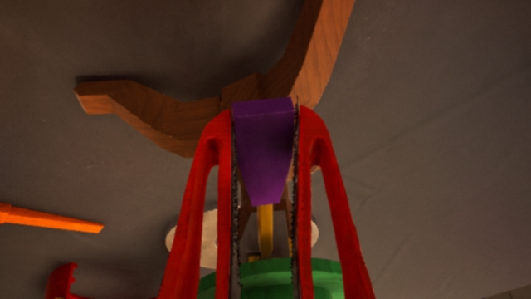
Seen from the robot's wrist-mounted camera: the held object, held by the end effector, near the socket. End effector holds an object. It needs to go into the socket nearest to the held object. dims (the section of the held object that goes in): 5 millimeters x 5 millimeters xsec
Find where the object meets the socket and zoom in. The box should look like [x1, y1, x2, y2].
[220, 199, 320, 299]
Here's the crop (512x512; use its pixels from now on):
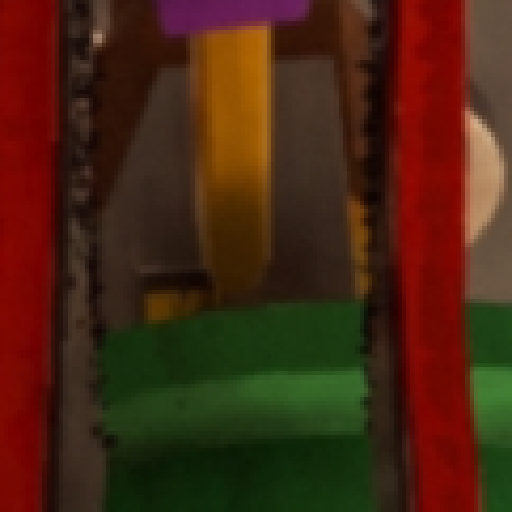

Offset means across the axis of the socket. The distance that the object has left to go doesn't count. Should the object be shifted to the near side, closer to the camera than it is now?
Yes

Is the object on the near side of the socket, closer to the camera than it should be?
No

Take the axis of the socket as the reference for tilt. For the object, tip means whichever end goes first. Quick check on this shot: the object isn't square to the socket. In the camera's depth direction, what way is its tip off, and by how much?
Toward the camera, 7.7°

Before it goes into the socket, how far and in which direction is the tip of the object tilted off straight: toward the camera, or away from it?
7.7° toward the camera

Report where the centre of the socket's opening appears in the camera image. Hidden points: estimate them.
(182, 305)

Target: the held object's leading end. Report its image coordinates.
(234, 266)

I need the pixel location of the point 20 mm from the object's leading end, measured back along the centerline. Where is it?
(231, 116)

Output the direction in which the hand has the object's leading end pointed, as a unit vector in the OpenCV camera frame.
[0.01, 0.68, 0.74]

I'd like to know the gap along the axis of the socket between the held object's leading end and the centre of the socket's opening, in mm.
2.5

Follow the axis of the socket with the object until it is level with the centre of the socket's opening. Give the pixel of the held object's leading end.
(234, 279)
